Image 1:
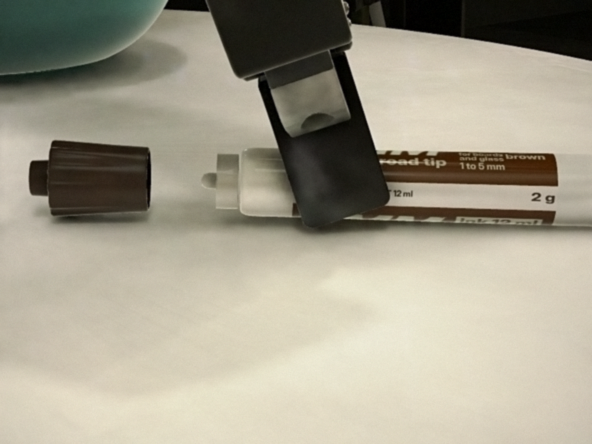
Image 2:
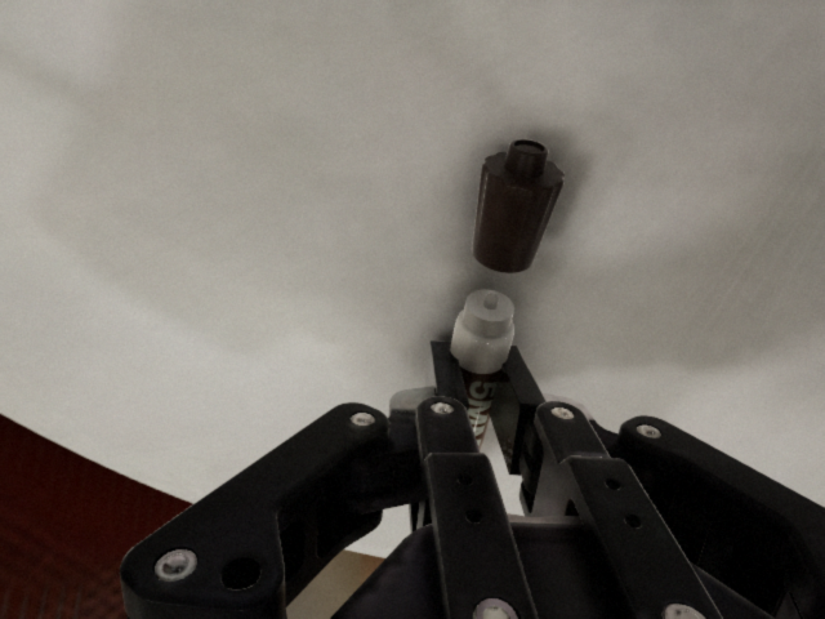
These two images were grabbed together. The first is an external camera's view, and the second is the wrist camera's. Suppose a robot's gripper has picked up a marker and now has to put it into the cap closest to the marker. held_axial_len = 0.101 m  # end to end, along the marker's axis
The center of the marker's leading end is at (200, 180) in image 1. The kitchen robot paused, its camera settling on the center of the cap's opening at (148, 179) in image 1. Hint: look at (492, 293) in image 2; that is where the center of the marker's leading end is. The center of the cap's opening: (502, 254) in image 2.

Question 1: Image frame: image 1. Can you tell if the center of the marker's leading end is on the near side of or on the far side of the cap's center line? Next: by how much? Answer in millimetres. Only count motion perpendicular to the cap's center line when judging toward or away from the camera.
0 mm
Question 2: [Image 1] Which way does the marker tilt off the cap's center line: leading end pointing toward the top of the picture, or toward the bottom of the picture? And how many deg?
1° up
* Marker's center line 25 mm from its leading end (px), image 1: (302, 183)
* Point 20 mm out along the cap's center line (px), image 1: (230, 180)
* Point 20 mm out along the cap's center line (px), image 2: (487, 314)
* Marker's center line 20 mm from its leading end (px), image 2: (480, 346)
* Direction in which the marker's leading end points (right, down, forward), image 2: [0.09, -0.75, -0.65]
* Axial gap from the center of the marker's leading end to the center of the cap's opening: 13 mm
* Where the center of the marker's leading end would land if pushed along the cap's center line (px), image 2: (502, 254)
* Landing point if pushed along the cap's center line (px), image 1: (148, 179)
